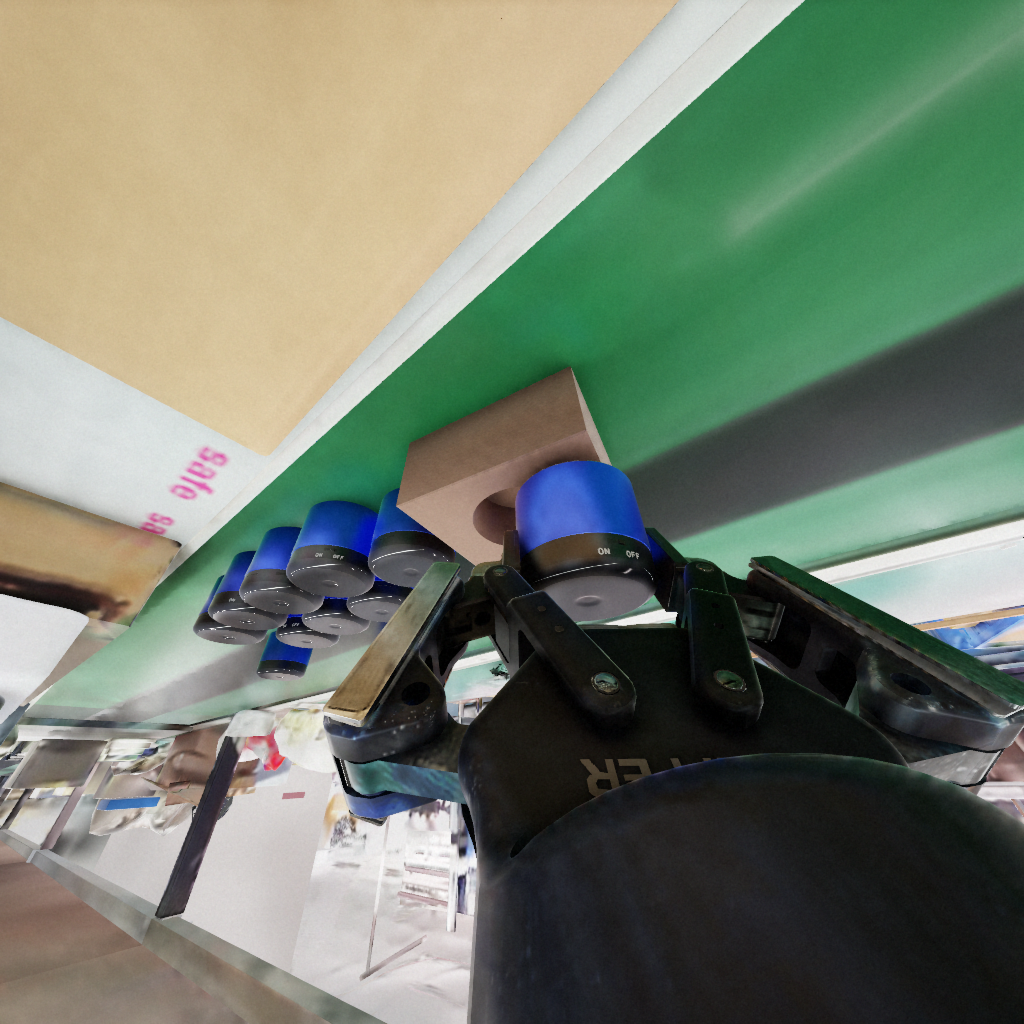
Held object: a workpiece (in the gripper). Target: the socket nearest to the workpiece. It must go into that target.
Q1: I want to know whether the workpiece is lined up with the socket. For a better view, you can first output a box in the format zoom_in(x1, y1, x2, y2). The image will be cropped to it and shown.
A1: zoom_in(470, 340, 830, 700)
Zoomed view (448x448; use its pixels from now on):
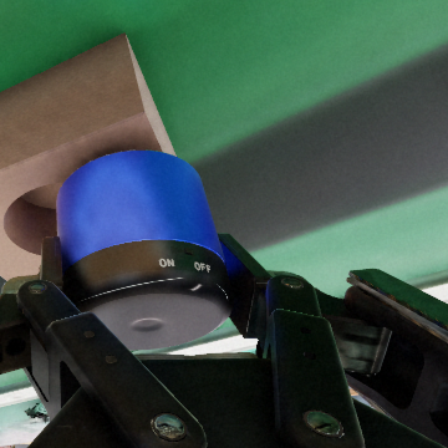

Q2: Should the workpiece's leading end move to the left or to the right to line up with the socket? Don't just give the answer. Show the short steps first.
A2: Leading end at (127, 200), socket at (68, 224)
Gap along the axis ≈ 5.6 mm
Pushed straight in, it lands at (126, 190)
Its miss has a component of 61.4 px to the right
Scale that way ≈ 2.27 px/mm
Offset = 61.4 / 2.27 = 27.0 mm
Answer: Left

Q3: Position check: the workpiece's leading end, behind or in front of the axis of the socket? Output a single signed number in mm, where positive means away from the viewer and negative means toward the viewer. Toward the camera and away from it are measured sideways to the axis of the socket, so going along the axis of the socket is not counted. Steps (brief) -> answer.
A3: Leading end at (127, 200), socket at (68, 224)
Gap along the axis ≈ 5.6 mm
Pushed straight in, it lands at (126, 190)
Its miss has a component of 27.2 px toward the viewer
Scale that way ≈ 1.37 px/mm
Offset = 27.2 / 1.37 = 19.9 mm
Answer: -19.9

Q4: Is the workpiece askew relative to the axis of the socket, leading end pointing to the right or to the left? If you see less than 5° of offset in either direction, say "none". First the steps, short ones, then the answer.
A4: Leading end at (127, 200)
50 mm back along its center line: (145, 314)
If it were straight, that would be at (148, 314)
The difference has a component of 2.7 px to the left
At about 2.96 px/mm, that's 2.7 / 2.96 = 0.9 mm
Its tail end leans asin(0.9 / 50) = 1° that way, so its leading end points to the right
Answer: none
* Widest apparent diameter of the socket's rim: 130 px
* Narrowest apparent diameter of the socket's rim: 75 px
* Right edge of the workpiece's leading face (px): (201, 192)
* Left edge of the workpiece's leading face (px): (57, 207)
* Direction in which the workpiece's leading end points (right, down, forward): [-0.01, -0.80, 0.60]
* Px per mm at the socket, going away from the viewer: 1.3
